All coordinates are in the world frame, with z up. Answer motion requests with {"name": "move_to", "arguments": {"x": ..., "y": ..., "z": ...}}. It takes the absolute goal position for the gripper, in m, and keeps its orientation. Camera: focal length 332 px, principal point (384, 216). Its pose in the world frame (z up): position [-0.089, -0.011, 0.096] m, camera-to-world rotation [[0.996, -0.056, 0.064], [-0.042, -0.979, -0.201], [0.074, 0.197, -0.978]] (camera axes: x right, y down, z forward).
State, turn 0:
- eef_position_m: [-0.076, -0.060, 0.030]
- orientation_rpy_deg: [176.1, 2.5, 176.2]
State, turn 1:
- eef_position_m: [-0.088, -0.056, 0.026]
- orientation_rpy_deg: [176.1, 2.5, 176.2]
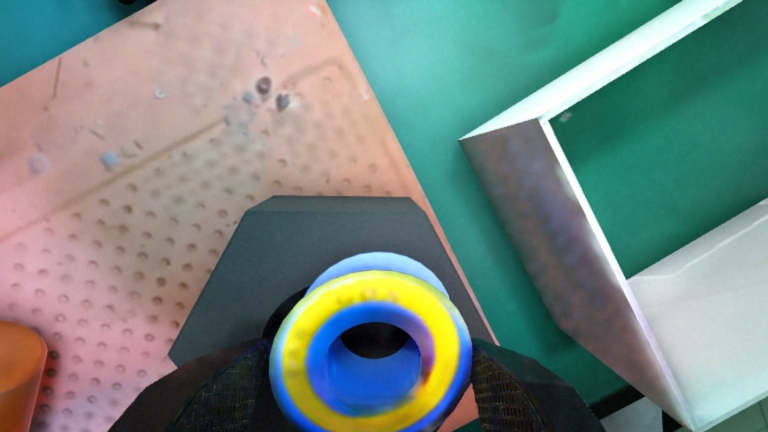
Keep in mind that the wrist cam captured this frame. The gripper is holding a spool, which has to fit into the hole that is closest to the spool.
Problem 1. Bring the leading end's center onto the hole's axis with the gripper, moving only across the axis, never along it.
{"name": "move_to", "arguments": {"x": -0.099, "y": -0.065, "z": 0.026}}

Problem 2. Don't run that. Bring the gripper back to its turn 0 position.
{"name": "move_to", "arguments": {"x": -0.076, "y": -0.060, "z": 0.030}}
